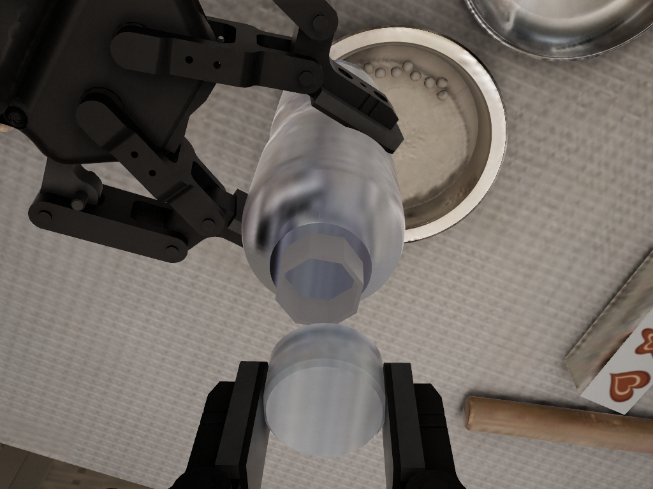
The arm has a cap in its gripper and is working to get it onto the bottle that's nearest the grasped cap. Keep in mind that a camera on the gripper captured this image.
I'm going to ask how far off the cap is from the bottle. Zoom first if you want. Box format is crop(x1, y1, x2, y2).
crop(200, 230, 440, 470)
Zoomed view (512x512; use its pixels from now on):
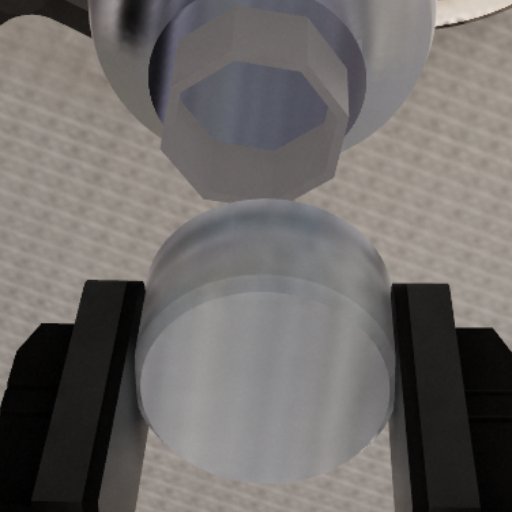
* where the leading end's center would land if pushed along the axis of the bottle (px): (273, 205)
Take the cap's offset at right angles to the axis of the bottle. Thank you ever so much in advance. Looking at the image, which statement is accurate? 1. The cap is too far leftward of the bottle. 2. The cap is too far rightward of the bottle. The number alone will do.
2
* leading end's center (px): (268, 301)
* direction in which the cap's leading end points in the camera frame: [0.03, -0.47, 0.88]
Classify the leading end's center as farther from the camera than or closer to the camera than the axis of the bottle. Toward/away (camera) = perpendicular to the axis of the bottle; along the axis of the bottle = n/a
farther
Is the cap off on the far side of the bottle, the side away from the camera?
Yes
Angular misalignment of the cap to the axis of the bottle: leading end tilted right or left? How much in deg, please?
0°
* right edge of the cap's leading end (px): (392, 308)
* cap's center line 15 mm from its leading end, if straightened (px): (264, 383)
